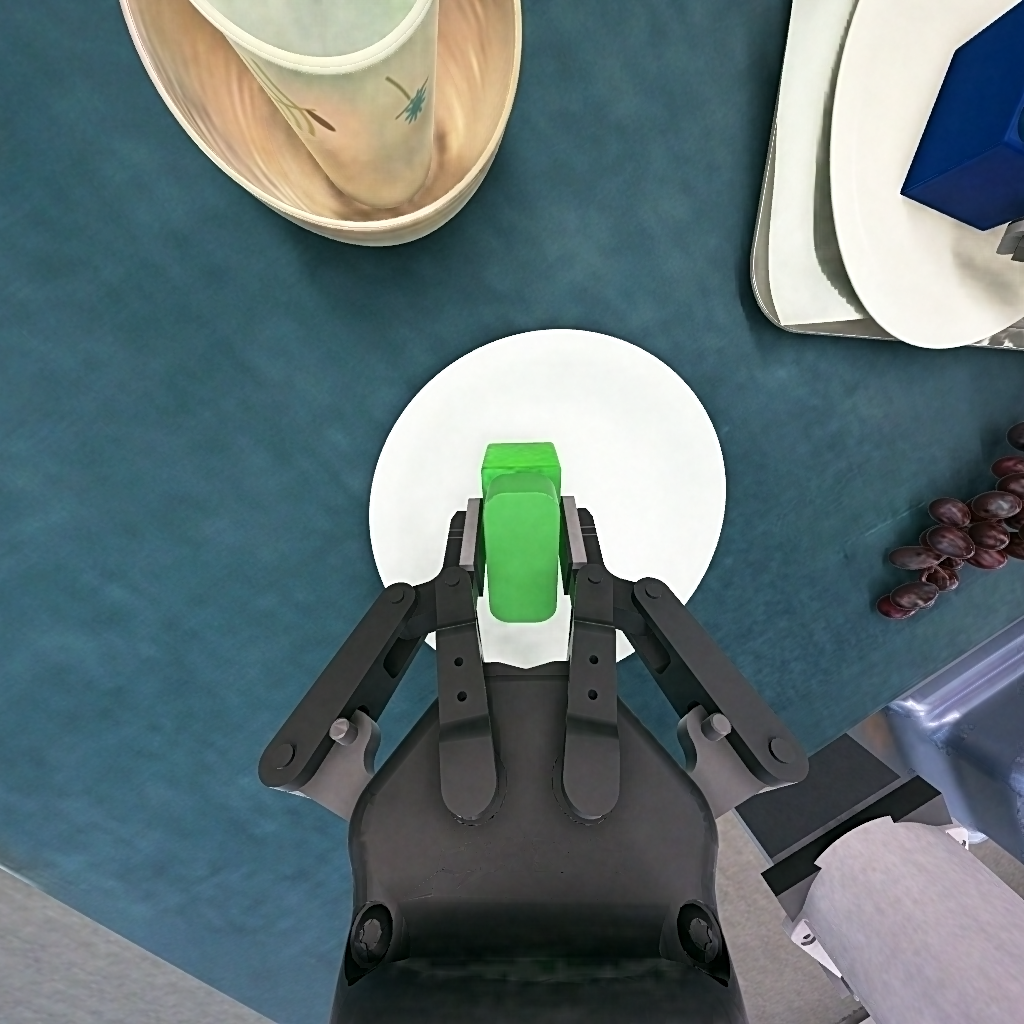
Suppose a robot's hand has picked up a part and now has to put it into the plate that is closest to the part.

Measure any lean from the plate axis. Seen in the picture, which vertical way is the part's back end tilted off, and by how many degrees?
Down, 13°
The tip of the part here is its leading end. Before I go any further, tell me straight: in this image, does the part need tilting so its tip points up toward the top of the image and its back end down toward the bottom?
No
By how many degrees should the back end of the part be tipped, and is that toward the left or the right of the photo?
8°, toward the right.
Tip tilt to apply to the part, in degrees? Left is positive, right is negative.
+8°
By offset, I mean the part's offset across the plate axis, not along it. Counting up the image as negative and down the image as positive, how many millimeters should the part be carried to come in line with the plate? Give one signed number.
+17.2 mm
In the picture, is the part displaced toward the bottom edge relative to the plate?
No
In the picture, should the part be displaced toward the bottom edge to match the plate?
Yes
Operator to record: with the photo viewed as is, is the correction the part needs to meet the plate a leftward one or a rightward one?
Rightward
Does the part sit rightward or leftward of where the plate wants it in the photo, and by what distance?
Leftward, 23.9 mm
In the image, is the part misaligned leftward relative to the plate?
Yes
